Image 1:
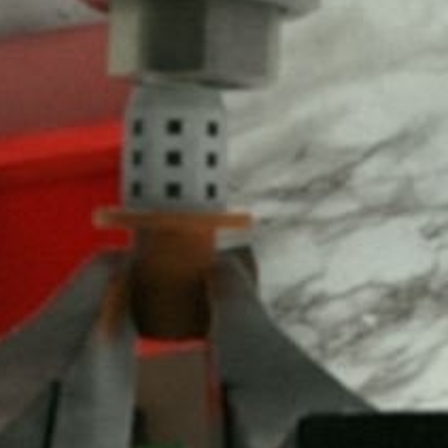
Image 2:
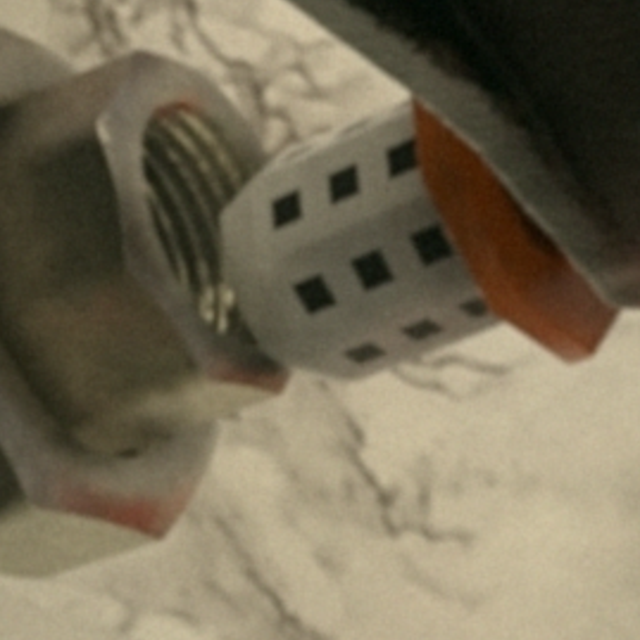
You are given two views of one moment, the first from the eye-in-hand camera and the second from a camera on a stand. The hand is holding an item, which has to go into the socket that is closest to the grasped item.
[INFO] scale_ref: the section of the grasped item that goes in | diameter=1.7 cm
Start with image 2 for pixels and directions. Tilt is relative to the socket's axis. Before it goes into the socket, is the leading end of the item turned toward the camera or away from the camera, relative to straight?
away

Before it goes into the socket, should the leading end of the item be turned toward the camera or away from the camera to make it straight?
toward

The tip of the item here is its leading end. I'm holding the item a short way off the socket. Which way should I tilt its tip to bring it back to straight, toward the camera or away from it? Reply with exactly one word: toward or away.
toward

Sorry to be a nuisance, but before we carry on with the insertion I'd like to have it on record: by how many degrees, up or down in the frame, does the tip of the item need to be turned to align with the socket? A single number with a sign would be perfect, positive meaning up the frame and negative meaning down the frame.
+3°

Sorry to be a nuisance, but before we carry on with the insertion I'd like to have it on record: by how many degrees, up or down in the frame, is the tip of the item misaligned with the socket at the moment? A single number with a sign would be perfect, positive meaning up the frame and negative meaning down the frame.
-3°

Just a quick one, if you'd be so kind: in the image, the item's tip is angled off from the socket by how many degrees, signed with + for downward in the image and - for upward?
+3°

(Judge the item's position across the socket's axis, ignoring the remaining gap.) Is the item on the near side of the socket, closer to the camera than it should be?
No

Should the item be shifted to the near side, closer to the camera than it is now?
Yes

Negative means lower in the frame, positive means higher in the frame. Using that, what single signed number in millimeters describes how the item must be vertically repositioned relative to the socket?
+6.0 mm
